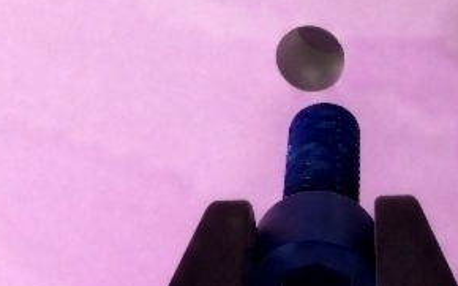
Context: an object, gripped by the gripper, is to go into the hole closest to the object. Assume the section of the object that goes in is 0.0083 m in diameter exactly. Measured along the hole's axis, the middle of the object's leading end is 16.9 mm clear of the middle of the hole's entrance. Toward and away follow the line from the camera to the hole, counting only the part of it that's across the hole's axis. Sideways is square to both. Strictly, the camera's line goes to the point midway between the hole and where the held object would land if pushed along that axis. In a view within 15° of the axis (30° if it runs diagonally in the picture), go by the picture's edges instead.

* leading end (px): (324, 130)
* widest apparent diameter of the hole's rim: 69 px
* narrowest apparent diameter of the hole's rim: 62 px
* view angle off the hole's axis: 24°
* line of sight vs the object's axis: 33°
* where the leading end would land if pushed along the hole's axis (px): (344, 75)

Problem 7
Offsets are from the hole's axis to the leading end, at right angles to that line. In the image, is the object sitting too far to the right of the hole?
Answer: Yes

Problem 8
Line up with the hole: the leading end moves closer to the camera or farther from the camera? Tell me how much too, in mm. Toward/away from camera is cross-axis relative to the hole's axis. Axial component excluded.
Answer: closer, 0.2 mm

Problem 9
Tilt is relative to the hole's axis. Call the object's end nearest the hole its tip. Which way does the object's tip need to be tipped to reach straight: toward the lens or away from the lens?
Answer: Away from the lens, by 5°.

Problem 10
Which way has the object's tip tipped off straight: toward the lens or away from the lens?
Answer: Toward the lens, by 5°.
